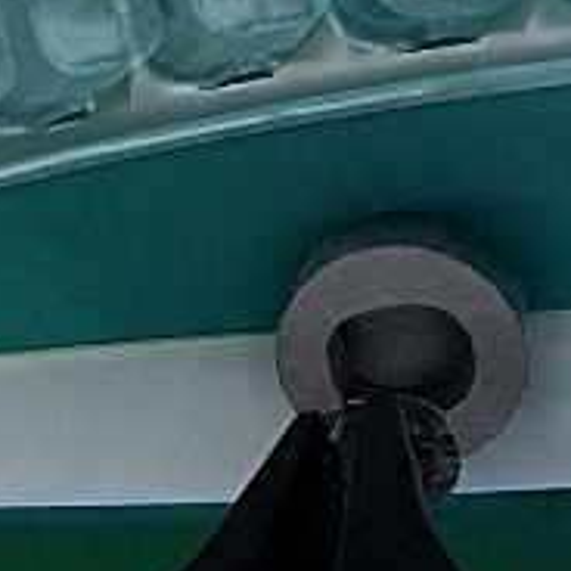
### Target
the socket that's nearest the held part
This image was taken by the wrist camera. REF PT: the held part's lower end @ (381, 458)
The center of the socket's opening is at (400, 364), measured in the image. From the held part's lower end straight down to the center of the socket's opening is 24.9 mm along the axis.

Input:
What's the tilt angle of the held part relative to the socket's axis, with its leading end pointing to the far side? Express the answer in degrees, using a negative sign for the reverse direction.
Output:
7

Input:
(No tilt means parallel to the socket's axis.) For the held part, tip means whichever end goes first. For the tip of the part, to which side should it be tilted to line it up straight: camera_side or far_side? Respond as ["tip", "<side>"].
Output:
["tip", "camera_side"]

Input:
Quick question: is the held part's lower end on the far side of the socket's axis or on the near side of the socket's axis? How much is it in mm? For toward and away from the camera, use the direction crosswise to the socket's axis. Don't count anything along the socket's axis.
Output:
far side, 3.5 mm

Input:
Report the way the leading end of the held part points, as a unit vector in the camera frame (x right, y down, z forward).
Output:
[0.10, -0.40, 0.91]

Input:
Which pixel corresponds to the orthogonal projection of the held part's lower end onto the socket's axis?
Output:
(384, 440)

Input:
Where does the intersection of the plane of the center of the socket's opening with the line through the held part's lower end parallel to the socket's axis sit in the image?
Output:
(397, 381)
